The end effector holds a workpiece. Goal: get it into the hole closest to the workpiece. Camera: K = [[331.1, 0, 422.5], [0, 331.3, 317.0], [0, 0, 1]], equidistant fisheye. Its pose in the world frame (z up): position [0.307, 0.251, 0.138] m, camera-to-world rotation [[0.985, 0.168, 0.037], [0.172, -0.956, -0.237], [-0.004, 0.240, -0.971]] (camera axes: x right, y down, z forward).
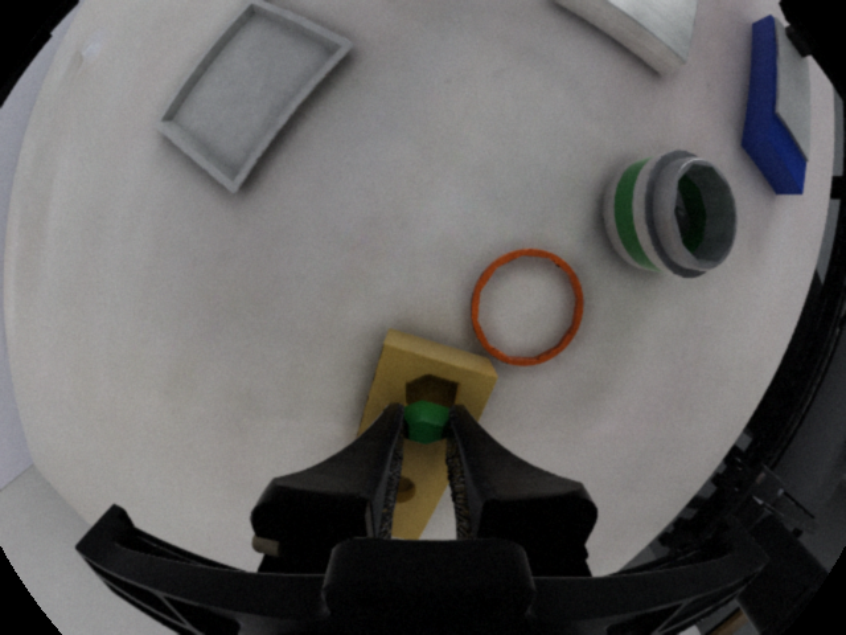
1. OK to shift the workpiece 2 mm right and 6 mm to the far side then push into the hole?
No. That move goes the wrong way. Shift the workpiece 2 mm right and 6 mm to the near side. Then push it straight in.
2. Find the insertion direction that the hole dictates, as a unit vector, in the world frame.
[0.00, 0.00, -1.00]
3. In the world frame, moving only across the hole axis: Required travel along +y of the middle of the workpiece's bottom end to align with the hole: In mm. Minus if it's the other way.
+6
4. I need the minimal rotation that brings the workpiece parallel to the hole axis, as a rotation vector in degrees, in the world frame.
[1, 1, 0]
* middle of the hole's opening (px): [431, 398]
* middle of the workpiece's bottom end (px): [425, 415]
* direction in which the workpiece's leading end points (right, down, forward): [0.01, -0.22, 0.97]
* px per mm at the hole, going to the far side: 2.2
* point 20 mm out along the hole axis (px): [432, 425]
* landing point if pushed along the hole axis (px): [425, 410]
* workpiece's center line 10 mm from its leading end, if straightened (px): [425, 429]
